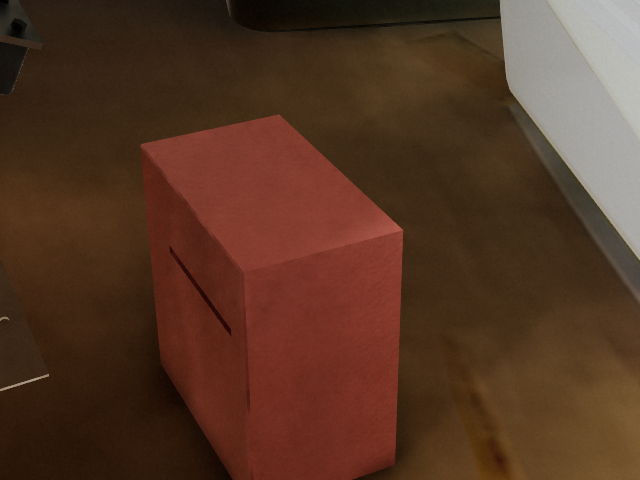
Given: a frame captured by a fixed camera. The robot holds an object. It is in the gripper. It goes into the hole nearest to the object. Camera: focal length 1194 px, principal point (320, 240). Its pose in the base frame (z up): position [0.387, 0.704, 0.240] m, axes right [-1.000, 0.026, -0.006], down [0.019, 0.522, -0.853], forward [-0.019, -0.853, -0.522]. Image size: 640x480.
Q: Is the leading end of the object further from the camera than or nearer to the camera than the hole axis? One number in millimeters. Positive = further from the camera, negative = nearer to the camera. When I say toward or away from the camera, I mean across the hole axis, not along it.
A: 40.2
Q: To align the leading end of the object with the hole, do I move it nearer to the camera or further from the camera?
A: nearer
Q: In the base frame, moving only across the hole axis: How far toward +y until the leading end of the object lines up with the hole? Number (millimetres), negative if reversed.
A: 33.1
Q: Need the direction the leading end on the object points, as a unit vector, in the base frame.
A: [-0.90, -0.43, 0.02]
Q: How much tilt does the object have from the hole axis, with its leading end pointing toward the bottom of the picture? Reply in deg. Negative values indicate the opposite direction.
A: -1
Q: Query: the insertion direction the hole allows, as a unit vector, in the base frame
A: [-0.91, -0.42, 0.00]
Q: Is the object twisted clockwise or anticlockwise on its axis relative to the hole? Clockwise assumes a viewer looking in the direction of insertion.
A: clockwise
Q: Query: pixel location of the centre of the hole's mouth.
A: (198, 288)
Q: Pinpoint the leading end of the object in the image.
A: (24, 315)
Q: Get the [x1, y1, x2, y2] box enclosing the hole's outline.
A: [169, 244, 231, 337]
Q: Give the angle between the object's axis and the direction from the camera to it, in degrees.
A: 82
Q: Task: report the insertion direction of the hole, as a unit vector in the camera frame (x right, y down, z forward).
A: [0.90, -0.23, 0.37]
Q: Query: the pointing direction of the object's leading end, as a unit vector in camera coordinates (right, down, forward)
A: [0.89, -0.26, 0.38]
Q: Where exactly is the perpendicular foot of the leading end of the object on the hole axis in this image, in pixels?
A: (47, 329)
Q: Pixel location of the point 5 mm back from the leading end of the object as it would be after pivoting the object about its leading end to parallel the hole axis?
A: (9, 319)
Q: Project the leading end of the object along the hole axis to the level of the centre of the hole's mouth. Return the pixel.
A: (162, 279)
